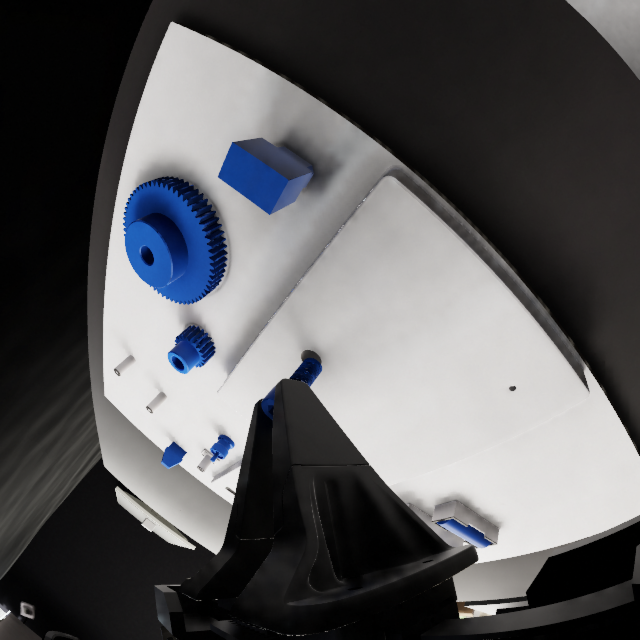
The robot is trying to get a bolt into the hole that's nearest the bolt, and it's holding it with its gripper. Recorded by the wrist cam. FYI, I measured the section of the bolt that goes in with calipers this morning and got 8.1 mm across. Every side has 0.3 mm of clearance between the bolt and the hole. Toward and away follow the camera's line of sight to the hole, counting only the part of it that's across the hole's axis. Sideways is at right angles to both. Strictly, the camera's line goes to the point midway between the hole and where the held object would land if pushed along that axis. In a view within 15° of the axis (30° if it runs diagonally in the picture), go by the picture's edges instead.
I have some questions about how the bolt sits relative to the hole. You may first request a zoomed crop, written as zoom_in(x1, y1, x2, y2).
zoom_in(260, 300, 360, 400)
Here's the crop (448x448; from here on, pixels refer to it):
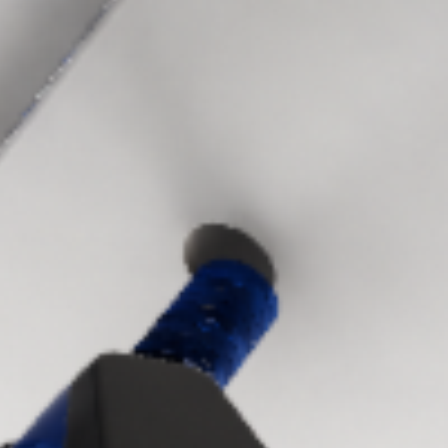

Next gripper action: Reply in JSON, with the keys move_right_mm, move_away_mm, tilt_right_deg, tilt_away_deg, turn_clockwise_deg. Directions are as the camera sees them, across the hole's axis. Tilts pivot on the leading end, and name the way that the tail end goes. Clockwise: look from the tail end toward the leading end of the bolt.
{"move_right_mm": -2.2, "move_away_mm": -0.1, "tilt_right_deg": 4, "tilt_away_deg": 0, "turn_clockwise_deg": 0}

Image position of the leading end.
[238, 293]

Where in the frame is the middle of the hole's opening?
[227, 265]

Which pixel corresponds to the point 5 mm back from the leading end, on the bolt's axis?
[212, 327]

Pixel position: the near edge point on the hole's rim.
[246, 235]

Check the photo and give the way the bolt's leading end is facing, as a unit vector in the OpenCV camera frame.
[0.44, -0.49, 0.75]

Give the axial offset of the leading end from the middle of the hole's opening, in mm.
2

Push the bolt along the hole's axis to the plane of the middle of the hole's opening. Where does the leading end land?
[247, 278]

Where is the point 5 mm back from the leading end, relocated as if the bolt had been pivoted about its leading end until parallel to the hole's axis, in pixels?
[215, 329]
